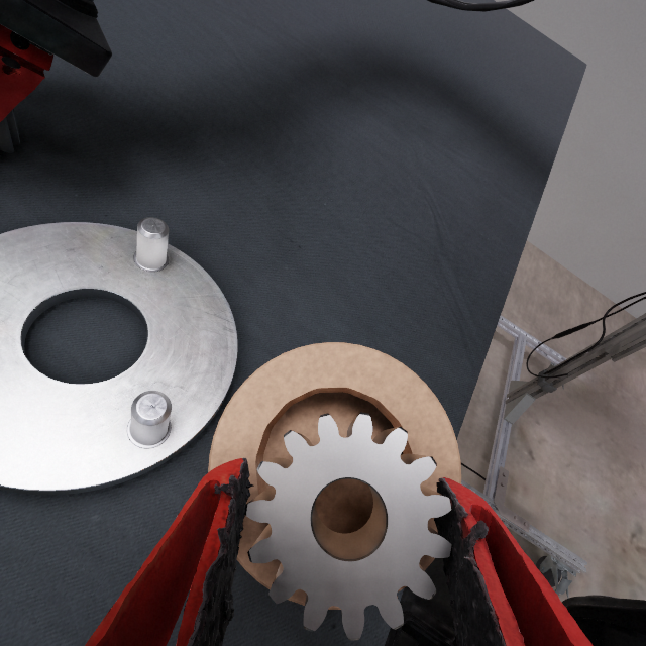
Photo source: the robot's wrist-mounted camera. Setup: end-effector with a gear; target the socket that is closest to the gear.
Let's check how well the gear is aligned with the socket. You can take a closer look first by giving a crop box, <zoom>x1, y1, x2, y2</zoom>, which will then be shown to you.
<zoom>140, 266, 520, 646</zoom>
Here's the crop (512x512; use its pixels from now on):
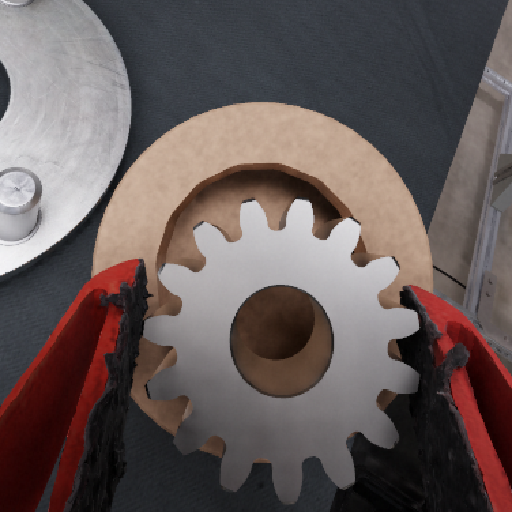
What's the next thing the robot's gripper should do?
Move the gear 2.3 mm left and 8.2 mm toward the top of the picture. Then push it straight in.
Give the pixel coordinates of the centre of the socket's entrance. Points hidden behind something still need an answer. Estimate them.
[262, 269]
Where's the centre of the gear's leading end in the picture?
[275, 317]
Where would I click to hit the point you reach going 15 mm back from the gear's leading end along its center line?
[278, 329]
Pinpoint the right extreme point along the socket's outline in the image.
[369, 269]
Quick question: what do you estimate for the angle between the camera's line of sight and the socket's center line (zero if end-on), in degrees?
4°
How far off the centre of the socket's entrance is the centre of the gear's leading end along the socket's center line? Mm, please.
Can't tell exactly from nearly end-on: about 0 to 9 mm. A side view would help.
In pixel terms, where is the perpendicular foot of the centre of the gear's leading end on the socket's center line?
[262, 272]
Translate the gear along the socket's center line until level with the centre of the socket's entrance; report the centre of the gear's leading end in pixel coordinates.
[273, 312]
